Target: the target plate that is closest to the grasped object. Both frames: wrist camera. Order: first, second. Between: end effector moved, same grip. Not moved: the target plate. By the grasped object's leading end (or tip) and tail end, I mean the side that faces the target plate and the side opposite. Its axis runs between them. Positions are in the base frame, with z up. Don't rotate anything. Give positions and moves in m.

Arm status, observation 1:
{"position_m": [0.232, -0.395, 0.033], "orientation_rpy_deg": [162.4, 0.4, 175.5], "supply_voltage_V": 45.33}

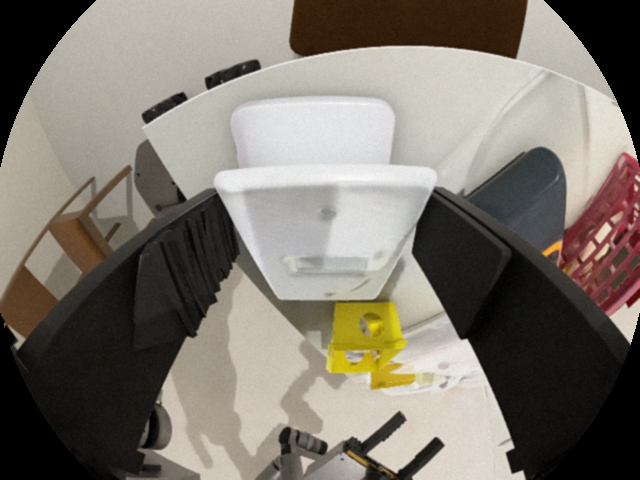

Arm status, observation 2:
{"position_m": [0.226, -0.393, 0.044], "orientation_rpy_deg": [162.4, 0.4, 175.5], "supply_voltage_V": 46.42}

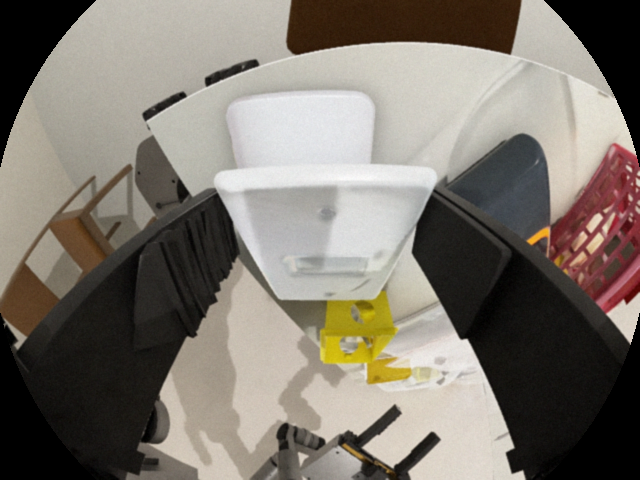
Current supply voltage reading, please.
46.42 V
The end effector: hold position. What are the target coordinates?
[0.226, -0.393, 0.044]
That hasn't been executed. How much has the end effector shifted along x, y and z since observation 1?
[-0.006, 0.002, 0.011]
